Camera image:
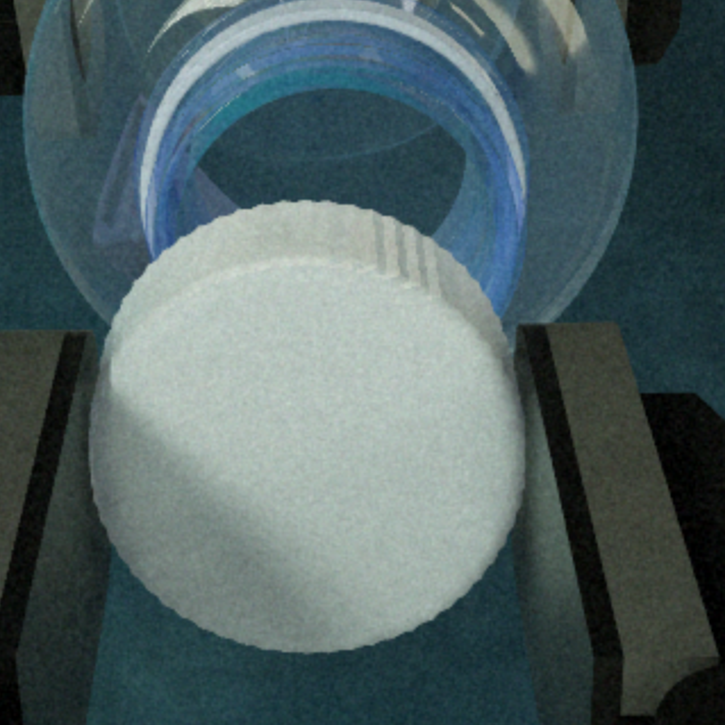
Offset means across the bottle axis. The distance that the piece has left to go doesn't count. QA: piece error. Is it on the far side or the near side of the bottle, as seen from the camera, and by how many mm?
Far side, 11.3 mm

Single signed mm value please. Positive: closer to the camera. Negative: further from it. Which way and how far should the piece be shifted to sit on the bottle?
11.3

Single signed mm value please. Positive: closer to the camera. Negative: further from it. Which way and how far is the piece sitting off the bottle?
-11.3

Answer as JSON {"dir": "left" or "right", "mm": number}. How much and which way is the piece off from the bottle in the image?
{"dir": "left", "mm": 2.7}

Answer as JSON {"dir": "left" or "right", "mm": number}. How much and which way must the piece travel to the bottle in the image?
{"dir": "right", "mm": 2.7}
